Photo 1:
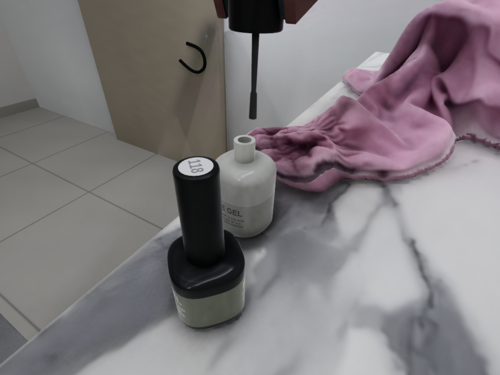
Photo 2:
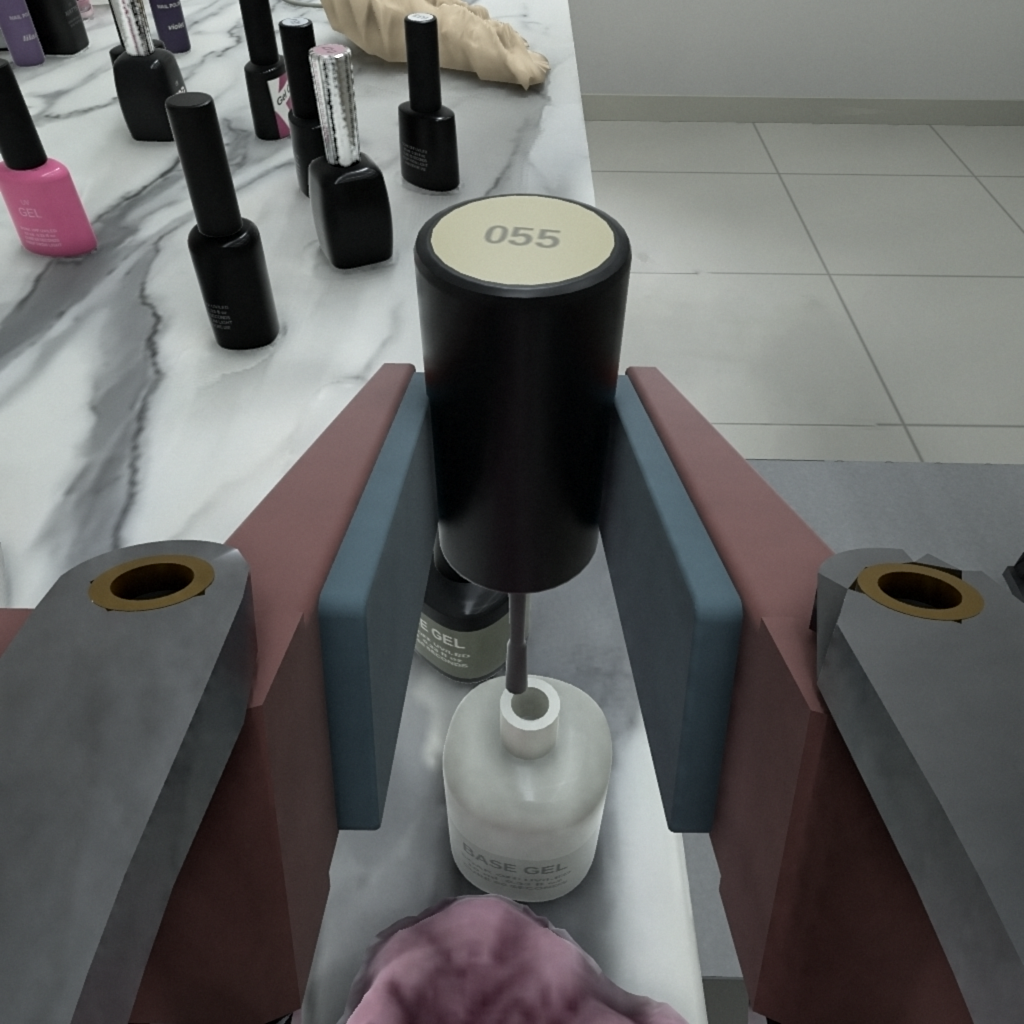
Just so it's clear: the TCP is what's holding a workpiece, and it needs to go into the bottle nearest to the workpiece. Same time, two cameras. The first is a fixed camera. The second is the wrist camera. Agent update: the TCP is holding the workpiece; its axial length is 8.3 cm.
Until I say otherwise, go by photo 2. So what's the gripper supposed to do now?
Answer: Move the workpiece 3 mm right and 3 mm away from the camera. Then slide it straight in.
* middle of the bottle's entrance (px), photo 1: (244, 139)
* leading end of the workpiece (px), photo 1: (252, 117)
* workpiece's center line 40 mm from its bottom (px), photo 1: (255, 24)
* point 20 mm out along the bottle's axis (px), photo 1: (245, 101)
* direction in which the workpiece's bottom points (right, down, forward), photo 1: [-0.03, 0.81, 0.59]
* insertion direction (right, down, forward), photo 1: [-0.02, 0.81, 0.59]
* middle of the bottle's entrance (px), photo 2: (530, 703)
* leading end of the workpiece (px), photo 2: (516, 684)
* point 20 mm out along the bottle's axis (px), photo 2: (533, 639)
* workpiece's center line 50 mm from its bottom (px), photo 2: (519, 472)
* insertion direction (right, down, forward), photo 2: [-0.01, 0.70, 0.71]
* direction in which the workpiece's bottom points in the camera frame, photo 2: [0.00, 0.70, 0.71]
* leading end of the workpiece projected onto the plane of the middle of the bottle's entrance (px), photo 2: (515, 718)
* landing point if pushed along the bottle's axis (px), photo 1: (252, 138)
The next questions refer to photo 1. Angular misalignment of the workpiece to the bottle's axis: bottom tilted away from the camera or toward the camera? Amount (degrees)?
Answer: away, 0.1°
